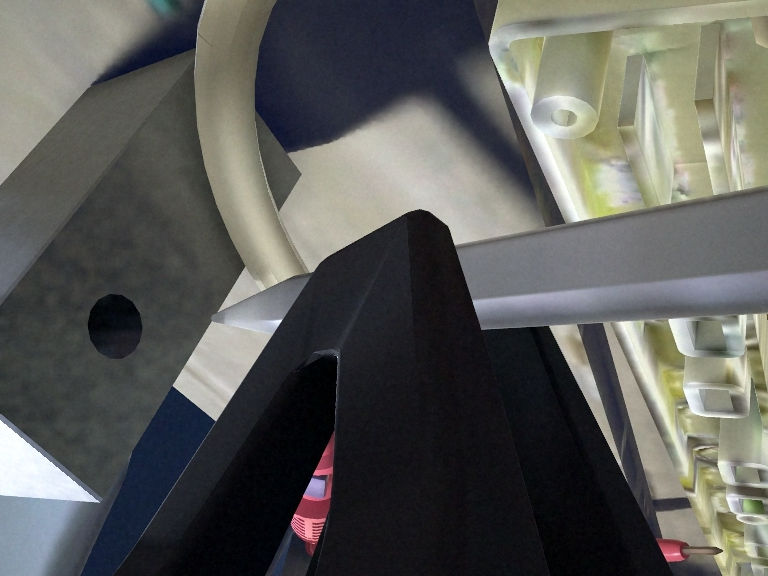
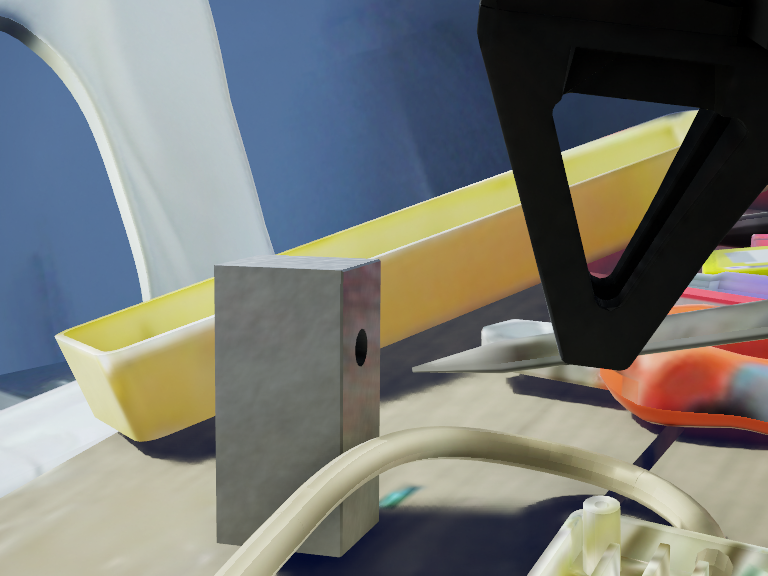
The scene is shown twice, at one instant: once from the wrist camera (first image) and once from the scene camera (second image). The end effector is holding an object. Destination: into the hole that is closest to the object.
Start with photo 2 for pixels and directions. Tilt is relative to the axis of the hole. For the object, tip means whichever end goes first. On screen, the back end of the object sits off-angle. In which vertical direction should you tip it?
Down

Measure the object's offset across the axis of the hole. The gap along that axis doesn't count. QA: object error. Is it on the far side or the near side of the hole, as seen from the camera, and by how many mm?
Near side, 3.2 mm

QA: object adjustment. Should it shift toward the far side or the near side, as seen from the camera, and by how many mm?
Far side, 3.2 mm

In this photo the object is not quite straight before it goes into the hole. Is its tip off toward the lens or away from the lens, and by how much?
Toward the lens, 8°

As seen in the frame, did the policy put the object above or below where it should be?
Below

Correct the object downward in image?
No
